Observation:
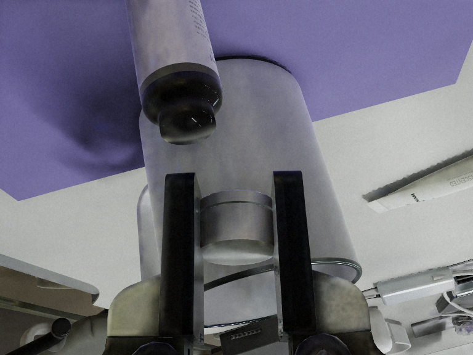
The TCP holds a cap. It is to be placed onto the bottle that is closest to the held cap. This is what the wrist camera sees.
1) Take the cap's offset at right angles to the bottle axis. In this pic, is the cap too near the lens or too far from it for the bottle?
Too far

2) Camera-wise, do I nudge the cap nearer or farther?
nearer

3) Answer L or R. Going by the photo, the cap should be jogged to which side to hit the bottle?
L

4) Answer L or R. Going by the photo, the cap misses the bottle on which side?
R

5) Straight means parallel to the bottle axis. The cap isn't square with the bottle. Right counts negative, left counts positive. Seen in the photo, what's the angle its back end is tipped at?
10°

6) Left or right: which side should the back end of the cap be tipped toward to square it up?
Right
